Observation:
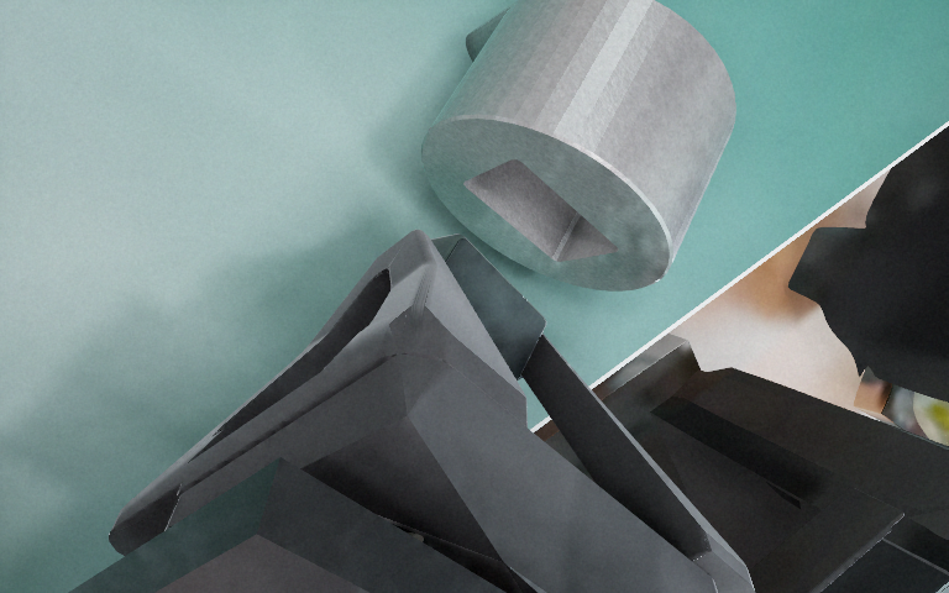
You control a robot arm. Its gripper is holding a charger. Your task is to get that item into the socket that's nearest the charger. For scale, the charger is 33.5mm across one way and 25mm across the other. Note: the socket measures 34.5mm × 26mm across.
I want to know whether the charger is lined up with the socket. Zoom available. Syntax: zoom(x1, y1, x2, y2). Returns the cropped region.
zoom(360, 120, 700, 460)
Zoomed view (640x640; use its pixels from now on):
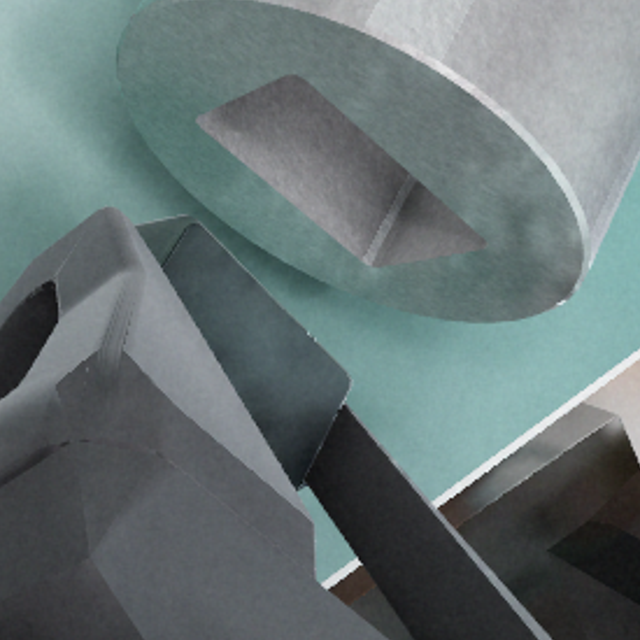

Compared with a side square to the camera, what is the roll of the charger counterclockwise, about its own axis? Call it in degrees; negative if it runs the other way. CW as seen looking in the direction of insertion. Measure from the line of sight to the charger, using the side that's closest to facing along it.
-29.7

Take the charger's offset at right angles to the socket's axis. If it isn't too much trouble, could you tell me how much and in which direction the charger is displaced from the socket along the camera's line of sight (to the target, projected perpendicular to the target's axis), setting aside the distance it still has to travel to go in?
7.6 mm away from the camera

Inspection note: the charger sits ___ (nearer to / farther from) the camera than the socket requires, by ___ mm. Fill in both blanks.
Farther from, 7.6 mm

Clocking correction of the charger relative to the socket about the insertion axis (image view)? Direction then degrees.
CCW 7.8 deg

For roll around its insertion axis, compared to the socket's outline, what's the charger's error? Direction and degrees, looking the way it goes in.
Clockwise 7.8°

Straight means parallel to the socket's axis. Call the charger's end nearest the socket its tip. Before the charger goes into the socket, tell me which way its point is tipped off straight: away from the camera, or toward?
Away

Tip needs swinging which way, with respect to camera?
Toward the camera.
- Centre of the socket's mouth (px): (337, 181)
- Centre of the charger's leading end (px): (219, 303)
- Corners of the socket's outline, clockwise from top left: (191, 119), (295, 70), (493, 247), (370, 268)
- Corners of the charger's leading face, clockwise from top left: (81, 231), (193, 206), (362, 378), (240, 381)
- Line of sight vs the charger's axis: 64.7°
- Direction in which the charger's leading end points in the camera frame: [0.46, -0.79, 0.41]
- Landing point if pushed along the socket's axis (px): (288, 183)
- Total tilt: 6.3°
